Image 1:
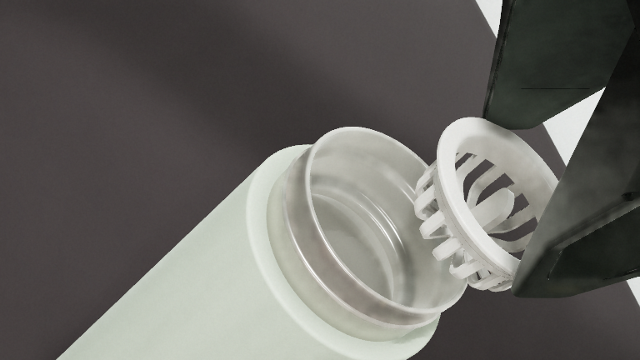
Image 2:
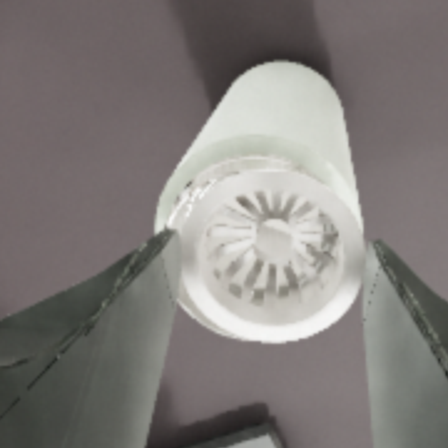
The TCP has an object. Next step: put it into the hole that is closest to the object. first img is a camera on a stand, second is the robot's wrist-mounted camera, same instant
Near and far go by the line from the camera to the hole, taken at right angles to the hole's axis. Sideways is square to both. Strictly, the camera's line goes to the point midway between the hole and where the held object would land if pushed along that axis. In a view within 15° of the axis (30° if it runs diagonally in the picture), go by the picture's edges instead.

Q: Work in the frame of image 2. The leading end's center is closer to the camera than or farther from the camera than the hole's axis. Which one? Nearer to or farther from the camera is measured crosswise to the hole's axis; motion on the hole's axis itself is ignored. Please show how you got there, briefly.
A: Image 2: leading end at (275, 231), hole at (252, 259)
Image 1: leading end at (461, 232), hole at (392, 215)
Let g be the gap along the axis, d the offset away from image 2's camera, and s the offset to the right in image 2
s ≈ 4.4 mm
In image 2 it looks -7.8 mm out along the axis: 0.42 g + 0.91 d - 0.03 s = -7.8
In image 1 it looks 10.1 mm out along the axis: 0.79 g - 0.38 d - 0.48 s = 10.1
Solving: g = 9.3 mm, d = -12.7 mm
=> Closer
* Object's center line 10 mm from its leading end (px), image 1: (490, 212)
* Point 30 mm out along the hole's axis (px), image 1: (480, 149)
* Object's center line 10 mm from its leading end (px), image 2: (272, 248)
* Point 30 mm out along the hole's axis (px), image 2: (241, 314)
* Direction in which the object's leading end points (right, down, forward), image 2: [0.08, -0.35, 0.93]
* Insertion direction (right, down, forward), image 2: [0.08, -0.34, 0.94]
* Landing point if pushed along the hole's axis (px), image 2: (277, 218)
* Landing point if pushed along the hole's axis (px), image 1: (434, 251)
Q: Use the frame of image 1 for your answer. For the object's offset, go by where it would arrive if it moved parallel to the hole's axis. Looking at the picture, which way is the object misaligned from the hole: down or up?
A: Down
